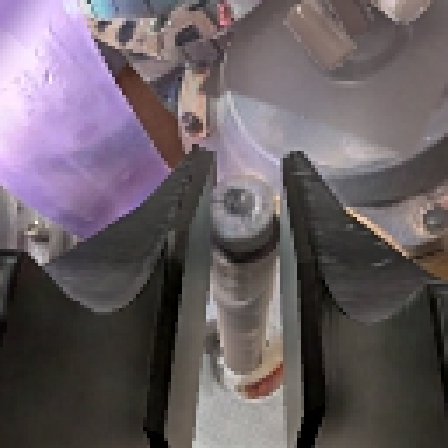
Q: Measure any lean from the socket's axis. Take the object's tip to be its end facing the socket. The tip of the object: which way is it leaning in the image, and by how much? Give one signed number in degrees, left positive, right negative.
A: 19°
